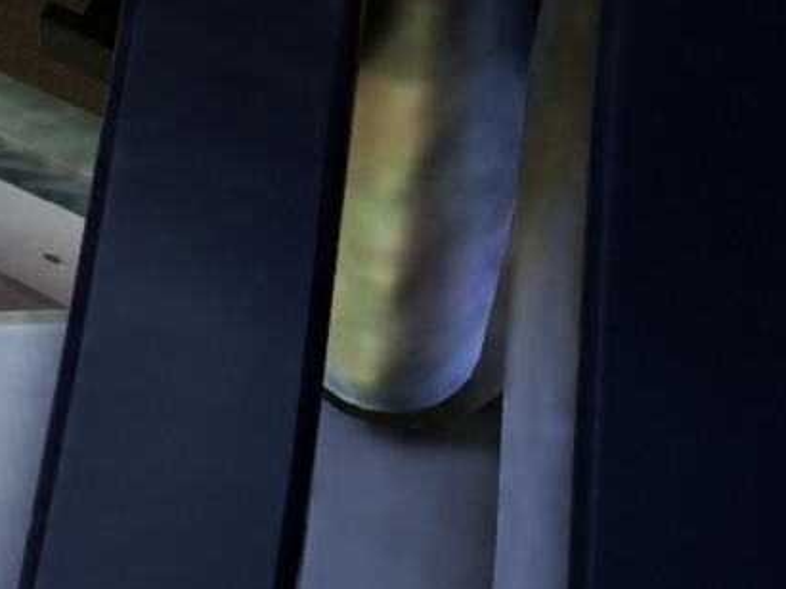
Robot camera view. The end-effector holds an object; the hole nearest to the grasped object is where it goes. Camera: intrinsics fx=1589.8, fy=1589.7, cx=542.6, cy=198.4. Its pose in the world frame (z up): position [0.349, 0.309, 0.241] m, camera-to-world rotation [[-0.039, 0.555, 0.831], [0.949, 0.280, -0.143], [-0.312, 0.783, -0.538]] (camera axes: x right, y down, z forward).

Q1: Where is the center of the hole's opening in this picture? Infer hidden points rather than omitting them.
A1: (410, 316)
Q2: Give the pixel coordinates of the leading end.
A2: (390, 342)
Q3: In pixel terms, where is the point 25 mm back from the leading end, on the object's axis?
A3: (430, 80)
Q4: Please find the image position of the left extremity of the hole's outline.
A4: (286, 326)
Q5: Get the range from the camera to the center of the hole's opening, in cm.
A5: 10.4 cm
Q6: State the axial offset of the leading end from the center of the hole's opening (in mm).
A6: 3.2 mm
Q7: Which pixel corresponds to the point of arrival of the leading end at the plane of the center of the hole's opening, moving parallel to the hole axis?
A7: (392, 366)
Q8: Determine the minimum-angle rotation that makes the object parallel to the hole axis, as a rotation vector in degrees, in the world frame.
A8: [0, 5, 5]
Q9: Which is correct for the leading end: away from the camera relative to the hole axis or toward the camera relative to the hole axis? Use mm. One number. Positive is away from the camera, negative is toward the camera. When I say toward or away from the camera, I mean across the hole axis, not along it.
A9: -3.5
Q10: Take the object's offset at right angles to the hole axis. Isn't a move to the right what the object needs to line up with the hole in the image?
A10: Yes
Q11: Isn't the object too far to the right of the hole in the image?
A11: No
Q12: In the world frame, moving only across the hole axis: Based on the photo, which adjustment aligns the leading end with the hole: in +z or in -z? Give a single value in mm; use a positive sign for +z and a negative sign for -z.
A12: -3.8
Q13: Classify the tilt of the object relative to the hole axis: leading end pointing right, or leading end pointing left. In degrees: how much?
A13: left, 7 degrees
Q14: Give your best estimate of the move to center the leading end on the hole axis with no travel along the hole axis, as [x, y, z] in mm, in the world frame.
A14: [0.0, -0.2, -3.8]
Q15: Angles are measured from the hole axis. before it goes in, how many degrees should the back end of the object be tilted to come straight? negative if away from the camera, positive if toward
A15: +2°
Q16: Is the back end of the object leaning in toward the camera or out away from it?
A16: away
